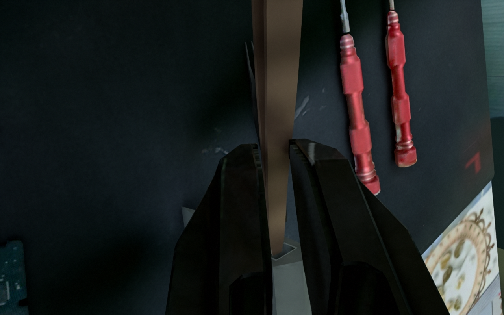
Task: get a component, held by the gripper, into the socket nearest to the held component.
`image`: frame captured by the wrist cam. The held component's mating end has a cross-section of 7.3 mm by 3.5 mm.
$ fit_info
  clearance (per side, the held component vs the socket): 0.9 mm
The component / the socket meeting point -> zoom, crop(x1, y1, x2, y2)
crop(190, 140, 340, 290)
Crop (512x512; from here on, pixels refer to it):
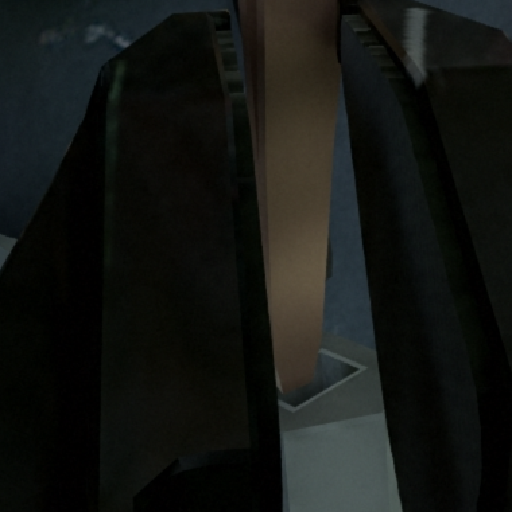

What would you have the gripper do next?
Swing the component's rear end 4° to the left and 17° away from the viewer, pivoting on its leading end. Roll it 15° anticlockwise, as seen from its rear end. Shift the component 1.7 mm to the right and 2.2 mm away from the viewer. Then push it straight in.

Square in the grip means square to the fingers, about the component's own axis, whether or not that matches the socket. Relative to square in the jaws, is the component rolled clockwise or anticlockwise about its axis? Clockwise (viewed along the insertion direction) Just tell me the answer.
anticlockwise

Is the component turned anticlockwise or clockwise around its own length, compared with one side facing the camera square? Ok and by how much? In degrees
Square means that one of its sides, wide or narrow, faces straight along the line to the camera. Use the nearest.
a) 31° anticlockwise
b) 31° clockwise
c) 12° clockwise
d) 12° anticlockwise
a

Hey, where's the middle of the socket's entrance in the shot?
[308, 378]

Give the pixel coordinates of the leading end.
[291, 379]

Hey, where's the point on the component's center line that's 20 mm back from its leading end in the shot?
[291, 222]

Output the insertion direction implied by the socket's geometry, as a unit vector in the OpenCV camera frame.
[0.09, 0.95, 0.29]

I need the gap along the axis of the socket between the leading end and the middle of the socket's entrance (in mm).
1.3

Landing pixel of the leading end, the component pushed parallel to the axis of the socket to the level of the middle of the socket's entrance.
[292, 391]

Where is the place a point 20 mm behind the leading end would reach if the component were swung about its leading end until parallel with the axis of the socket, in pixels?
[275, 187]

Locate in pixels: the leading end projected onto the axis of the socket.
[307, 367]

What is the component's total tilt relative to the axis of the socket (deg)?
18
